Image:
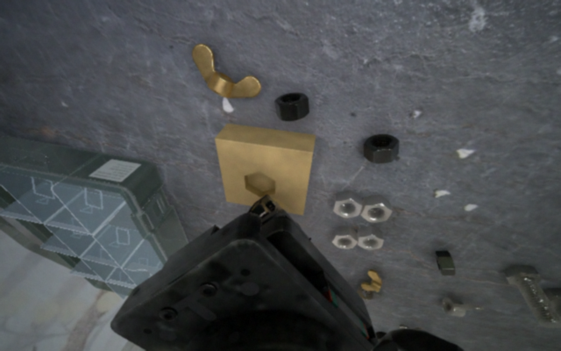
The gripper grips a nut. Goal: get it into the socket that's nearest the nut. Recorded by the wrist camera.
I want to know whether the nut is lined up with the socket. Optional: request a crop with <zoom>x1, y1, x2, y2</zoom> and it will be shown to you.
<zoom>240, 140, 350, 250</zoom>
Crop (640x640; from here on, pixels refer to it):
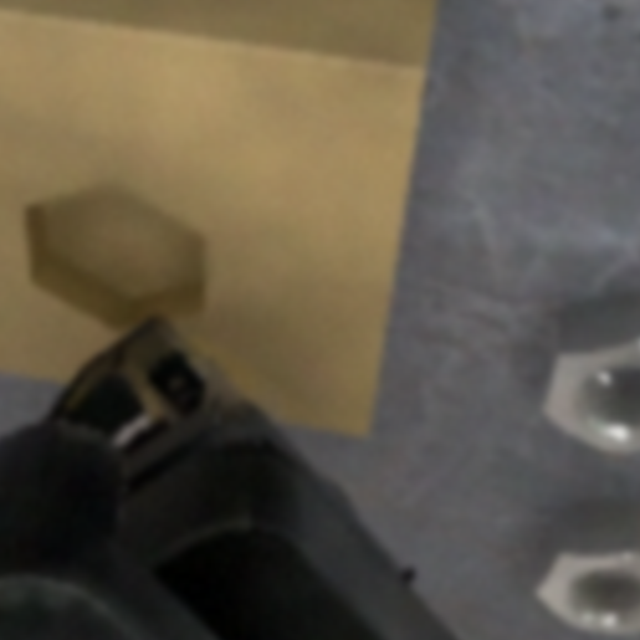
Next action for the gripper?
Tilt the nut's rear end 8.0 degrees away from the camera, pivoting on its leading end. Move the nut 17 mm left and 5 mm towards the camera. Then slide it straight in.
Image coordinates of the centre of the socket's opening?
[115, 260]
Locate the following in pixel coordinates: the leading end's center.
[194, 406]
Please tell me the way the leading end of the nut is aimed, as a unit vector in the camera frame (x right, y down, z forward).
[0.18, -0.53, 0.83]
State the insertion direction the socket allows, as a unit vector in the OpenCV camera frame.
[0.20, -0.64, 0.74]
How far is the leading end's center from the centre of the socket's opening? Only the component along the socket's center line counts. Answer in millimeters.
16 mm
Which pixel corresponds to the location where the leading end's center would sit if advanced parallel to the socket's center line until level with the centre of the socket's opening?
[219, 323]
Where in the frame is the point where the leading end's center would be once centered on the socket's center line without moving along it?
[83, 341]
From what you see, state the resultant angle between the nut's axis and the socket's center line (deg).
8.1 degrees
